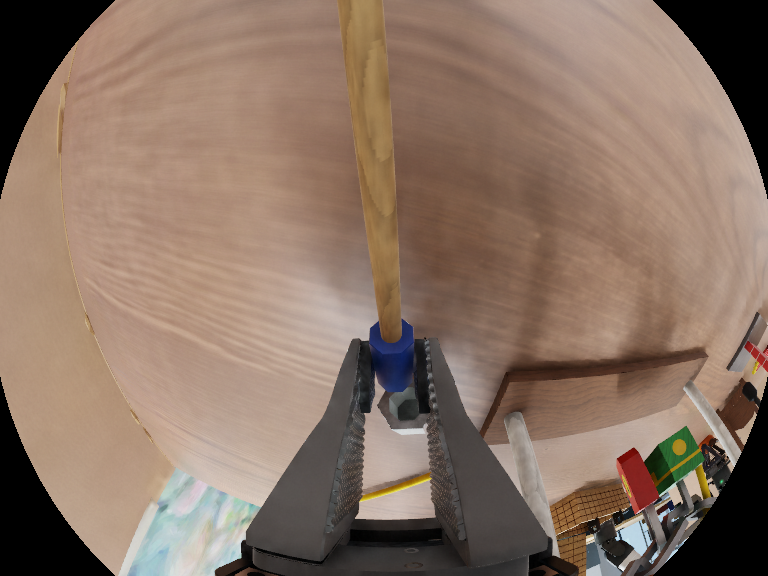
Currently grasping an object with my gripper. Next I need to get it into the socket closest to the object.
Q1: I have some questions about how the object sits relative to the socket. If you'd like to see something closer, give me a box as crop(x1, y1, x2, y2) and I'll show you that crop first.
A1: crop(320, 280, 480, 440)
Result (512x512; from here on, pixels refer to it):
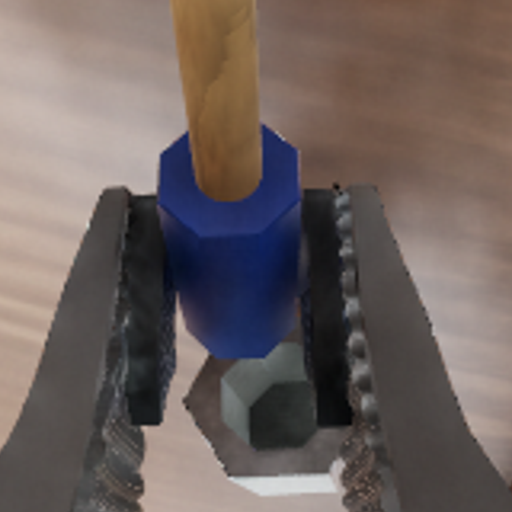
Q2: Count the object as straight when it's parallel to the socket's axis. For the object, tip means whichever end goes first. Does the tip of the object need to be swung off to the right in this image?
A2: Yes.
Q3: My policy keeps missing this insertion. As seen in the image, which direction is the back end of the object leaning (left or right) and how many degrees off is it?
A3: Right, 5.5 degrees
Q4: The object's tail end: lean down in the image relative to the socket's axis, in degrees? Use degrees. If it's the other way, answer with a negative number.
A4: -8.2
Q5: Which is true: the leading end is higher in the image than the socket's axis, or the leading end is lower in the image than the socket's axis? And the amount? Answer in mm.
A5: Higher, 10.2 mm
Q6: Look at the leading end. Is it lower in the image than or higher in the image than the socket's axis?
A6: Higher
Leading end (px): (240, 310)
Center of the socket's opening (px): (276, 396)
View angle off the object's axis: 23.6 degrees
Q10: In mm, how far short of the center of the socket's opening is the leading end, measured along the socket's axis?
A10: Can't tell exactly from nearly end-on: about 4 to 18 mm. A side view would help.
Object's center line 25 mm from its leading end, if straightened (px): (211, 253)
